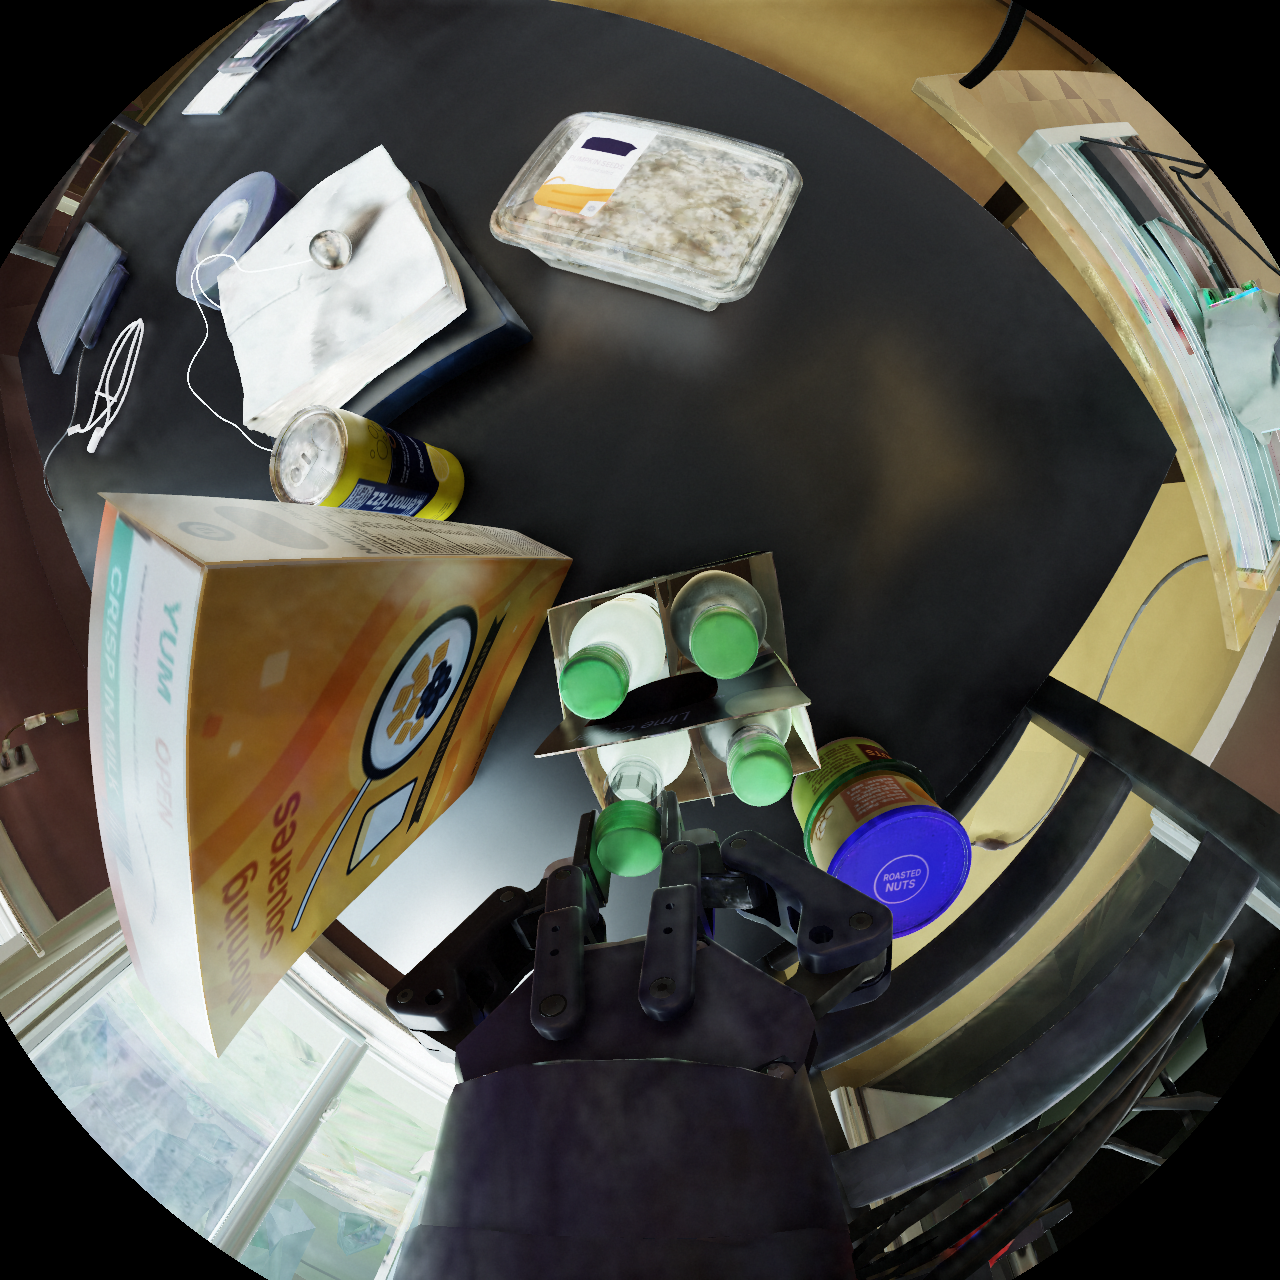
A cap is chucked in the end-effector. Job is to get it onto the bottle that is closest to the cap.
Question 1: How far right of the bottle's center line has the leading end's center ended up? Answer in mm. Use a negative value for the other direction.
+1
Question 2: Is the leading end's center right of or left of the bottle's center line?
Right
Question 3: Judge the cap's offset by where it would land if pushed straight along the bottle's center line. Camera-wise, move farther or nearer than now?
Nearer
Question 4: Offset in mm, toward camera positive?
-4 mm
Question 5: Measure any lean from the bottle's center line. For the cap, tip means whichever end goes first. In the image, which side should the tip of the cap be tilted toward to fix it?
Right
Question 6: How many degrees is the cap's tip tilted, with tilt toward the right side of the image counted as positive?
-8°
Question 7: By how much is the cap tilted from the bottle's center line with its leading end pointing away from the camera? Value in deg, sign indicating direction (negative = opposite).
-4
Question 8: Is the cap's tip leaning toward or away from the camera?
It's leaning toward the camera.
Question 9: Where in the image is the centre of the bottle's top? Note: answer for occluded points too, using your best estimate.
(629, 808)
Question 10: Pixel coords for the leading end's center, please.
(629, 825)
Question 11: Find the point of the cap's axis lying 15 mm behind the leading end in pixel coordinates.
(630, 849)
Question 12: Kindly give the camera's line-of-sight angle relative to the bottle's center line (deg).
29°
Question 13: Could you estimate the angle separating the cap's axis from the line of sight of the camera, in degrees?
36°
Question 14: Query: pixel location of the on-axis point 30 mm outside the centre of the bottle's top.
(620, 848)
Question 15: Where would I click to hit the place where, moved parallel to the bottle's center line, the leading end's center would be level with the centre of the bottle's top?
(631, 817)
